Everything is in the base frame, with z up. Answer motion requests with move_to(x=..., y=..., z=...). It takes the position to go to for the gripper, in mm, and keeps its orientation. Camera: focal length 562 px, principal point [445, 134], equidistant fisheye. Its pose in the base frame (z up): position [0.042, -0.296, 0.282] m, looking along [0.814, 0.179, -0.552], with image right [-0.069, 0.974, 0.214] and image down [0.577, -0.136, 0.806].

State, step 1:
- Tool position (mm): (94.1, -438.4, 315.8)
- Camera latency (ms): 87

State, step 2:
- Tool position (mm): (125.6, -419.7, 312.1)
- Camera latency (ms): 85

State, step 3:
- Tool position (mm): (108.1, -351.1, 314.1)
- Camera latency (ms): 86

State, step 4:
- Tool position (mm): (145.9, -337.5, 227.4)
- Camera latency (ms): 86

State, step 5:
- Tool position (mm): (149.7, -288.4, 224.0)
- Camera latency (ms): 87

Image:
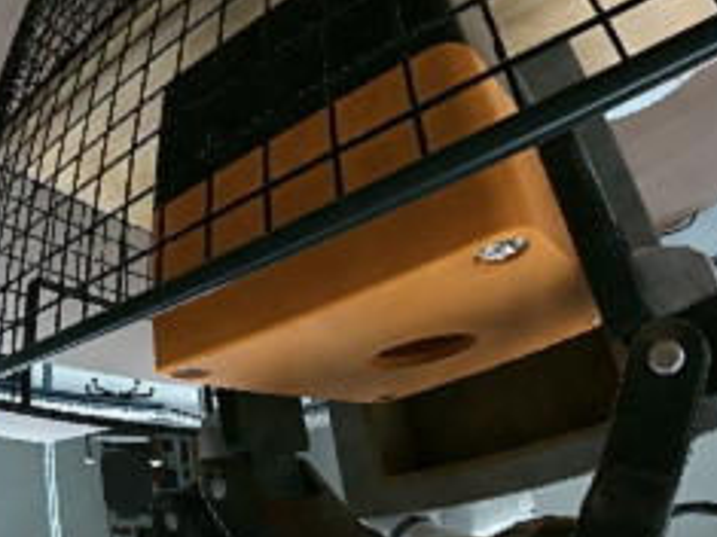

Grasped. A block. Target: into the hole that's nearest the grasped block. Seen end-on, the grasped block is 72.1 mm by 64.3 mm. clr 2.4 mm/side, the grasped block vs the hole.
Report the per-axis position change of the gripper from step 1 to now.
(55.6, 150.0, -91.8)

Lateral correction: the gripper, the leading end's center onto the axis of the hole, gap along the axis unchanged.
move_to(x=155.4, y=-297.8, z=243.2)
